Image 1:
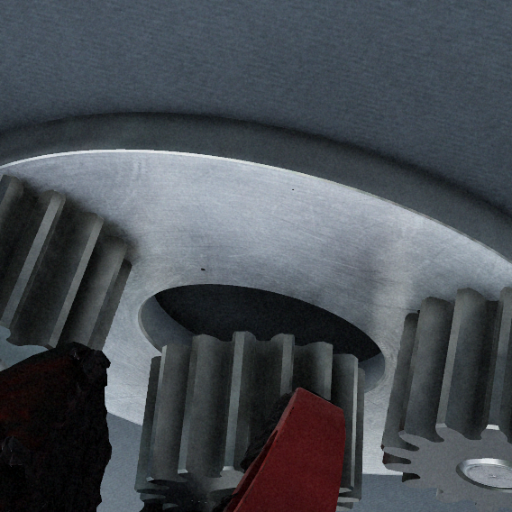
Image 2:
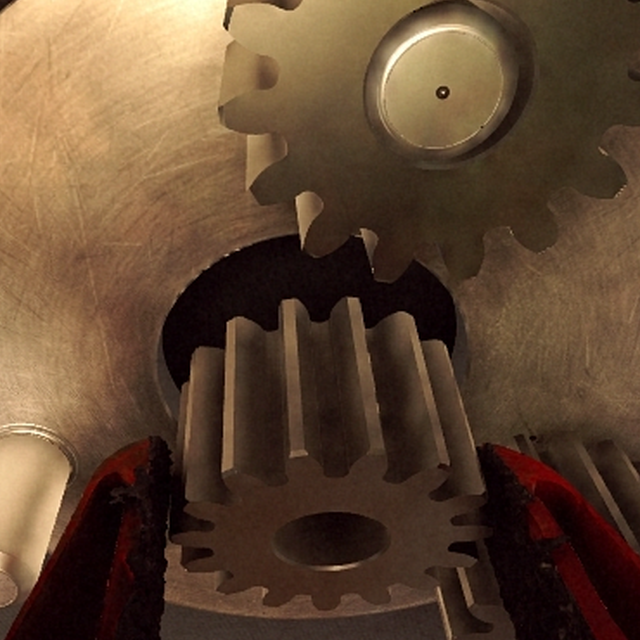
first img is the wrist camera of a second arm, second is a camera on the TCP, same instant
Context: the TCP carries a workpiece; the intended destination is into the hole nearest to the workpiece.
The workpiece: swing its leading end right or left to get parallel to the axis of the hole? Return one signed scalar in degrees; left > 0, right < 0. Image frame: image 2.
1
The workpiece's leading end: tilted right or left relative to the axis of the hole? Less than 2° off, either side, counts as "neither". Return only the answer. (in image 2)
neither
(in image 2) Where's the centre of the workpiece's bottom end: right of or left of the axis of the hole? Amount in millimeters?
Right, 0.5 mm
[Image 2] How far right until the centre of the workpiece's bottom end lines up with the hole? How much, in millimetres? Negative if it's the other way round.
-0.5
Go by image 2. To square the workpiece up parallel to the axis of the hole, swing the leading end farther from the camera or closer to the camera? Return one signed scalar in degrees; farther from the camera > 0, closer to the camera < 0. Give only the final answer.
10
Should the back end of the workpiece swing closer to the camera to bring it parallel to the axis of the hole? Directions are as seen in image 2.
Yes
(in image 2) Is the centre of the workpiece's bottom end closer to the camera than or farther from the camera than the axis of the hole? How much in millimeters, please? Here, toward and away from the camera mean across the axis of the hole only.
Farther, 0.4 mm
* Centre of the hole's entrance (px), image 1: (262, 347)
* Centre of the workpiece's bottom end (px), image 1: (259, 367)
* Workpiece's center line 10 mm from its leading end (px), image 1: (255, 417)
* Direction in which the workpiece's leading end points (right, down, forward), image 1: [0.00, -0.84, 0.54]
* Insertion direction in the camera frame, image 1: [0.16, -0.78, 0.60]
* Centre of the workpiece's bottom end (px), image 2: (316, 391)
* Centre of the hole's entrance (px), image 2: (311, 371)
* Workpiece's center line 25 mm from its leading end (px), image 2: (330, 542)
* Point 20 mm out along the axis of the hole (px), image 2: (321, 463)
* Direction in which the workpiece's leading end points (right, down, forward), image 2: [0.00, -0.68, 0.74]
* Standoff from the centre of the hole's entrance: 4.6 mm
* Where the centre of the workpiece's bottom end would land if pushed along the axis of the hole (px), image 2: (314, 373)
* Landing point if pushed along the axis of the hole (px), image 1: (264, 346)
